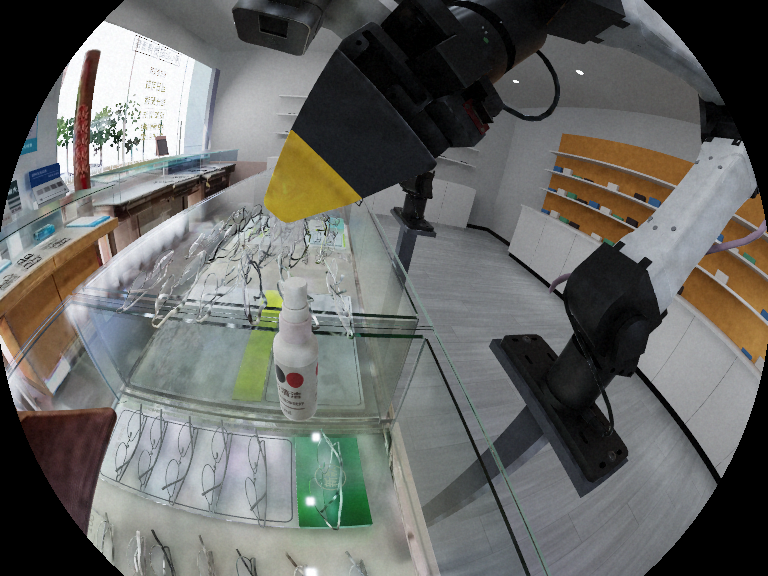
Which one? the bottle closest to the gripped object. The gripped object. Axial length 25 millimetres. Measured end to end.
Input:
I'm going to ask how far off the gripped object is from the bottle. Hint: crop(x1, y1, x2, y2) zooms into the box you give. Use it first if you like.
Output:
crop(230, 190, 340, 300)
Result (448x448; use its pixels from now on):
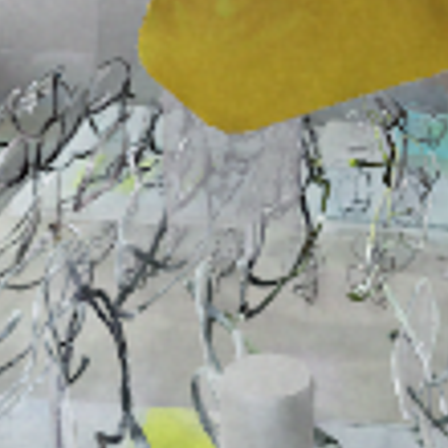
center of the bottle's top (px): (267, 374)
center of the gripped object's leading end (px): (234, 242)
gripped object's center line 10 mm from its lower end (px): (230, 161)
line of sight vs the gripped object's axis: 74°
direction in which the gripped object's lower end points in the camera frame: [-0.07, 0.91, 0.41]
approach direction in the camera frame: [-0.18, 0.86, 0.48]
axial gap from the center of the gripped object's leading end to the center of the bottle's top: 18.1 mm
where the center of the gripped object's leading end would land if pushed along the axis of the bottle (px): (231, 373)
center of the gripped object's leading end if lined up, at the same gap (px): (272, 244)
